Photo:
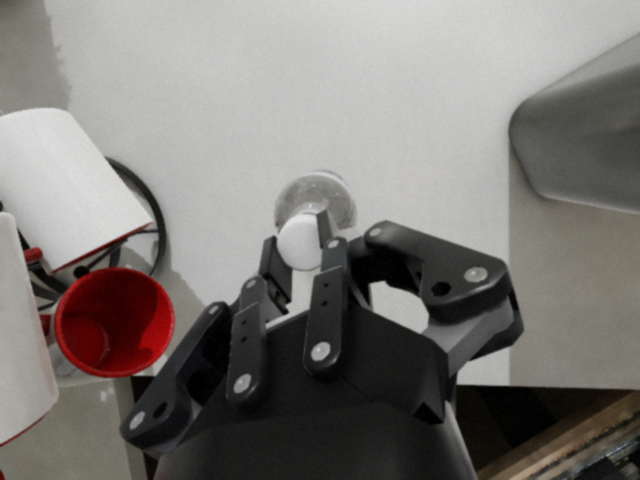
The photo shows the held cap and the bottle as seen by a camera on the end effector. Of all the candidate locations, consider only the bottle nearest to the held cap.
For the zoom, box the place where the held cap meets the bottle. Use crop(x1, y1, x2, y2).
crop(250, 200, 350, 300)
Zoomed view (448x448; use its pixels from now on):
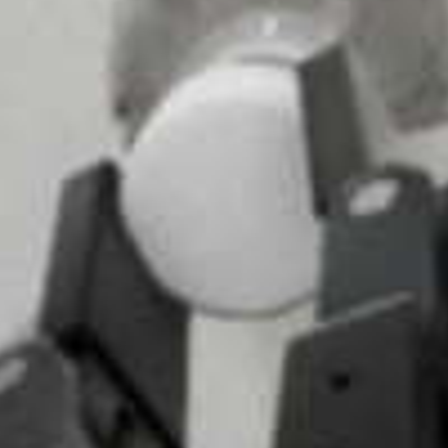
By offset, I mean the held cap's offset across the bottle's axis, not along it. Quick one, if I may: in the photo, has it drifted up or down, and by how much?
Down, 2 mm
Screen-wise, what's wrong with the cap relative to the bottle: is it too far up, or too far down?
It's too far down on the screen.
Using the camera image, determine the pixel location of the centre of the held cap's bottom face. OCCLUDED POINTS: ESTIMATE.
(250, 178)
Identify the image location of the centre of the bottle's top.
(271, 124)
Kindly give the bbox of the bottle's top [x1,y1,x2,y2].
[164, 17, 379, 228]
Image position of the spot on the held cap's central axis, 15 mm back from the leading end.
(238, 208)
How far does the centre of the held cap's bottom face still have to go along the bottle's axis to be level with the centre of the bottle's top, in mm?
Unclear from nearly end-on: probably 14 to 36 mm. A side view would settle it.
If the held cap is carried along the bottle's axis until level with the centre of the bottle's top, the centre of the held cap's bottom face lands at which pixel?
(266, 136)
